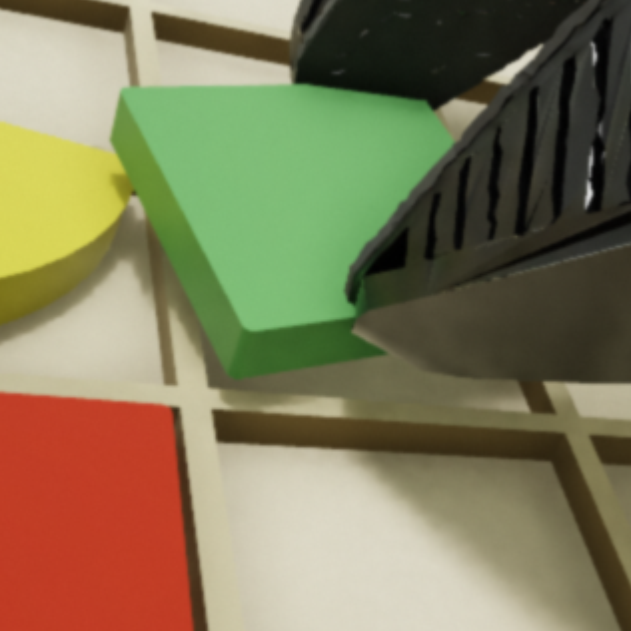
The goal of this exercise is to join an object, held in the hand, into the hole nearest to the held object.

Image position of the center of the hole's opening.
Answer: (359, 288)
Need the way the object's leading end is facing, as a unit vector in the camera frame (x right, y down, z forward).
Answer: [-0.39, 0.72, 0.58]
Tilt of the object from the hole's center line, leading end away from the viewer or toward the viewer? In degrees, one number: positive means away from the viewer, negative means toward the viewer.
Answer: 7
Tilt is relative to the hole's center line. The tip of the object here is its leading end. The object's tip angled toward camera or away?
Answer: away
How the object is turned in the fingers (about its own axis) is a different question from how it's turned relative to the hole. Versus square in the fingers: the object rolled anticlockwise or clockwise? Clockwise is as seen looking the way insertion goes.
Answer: Anticlockwise
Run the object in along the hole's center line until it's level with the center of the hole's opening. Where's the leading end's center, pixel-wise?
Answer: (309, 281)
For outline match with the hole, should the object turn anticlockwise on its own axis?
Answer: No
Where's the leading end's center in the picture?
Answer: (325, 234)
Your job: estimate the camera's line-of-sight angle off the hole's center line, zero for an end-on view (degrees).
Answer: 56°
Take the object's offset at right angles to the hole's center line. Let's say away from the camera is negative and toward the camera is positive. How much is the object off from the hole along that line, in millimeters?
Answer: +1.3 mm
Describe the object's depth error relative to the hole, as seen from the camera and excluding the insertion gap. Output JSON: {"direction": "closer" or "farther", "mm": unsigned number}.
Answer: {"direction": "closer", "mm": 1.3}
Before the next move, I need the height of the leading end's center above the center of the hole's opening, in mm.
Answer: 4.8 mm
